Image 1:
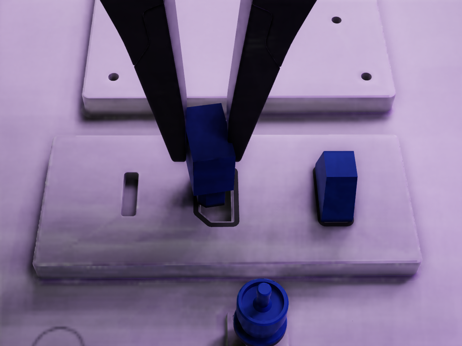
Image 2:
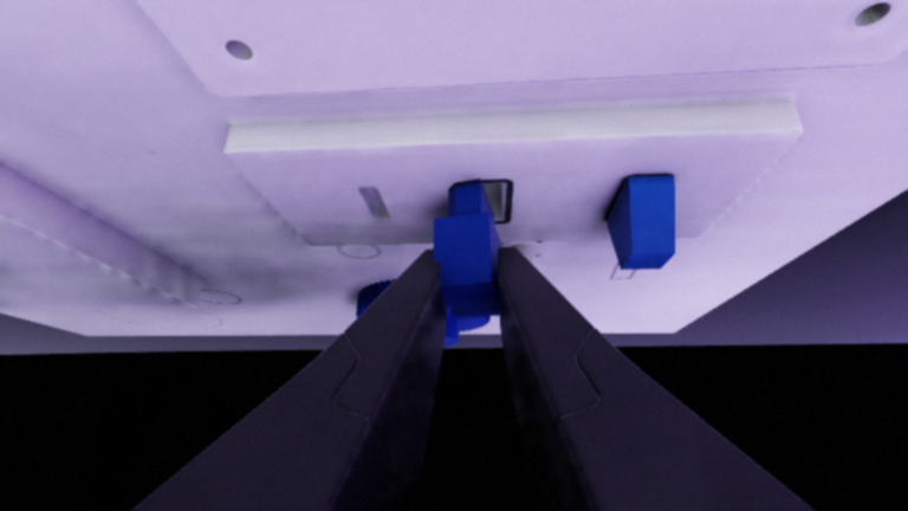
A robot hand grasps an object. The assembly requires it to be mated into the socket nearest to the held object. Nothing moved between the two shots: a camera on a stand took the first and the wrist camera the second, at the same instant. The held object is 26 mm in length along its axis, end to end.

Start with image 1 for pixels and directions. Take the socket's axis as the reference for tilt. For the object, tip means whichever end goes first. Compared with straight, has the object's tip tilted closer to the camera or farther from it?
Closer to the camera.
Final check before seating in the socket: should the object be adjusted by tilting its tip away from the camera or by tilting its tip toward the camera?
It should be adjusted by tilting its tip 3° away from the camera.
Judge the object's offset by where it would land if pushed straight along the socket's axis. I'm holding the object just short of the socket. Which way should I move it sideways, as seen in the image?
Right.
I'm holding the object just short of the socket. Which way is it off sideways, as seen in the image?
Left.
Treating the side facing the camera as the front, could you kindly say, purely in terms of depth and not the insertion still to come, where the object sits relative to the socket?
Behind it
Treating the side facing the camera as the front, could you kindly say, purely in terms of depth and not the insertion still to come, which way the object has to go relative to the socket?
Toward the front
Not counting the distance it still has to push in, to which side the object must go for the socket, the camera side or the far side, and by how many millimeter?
To the camera side, 3.2 mm.
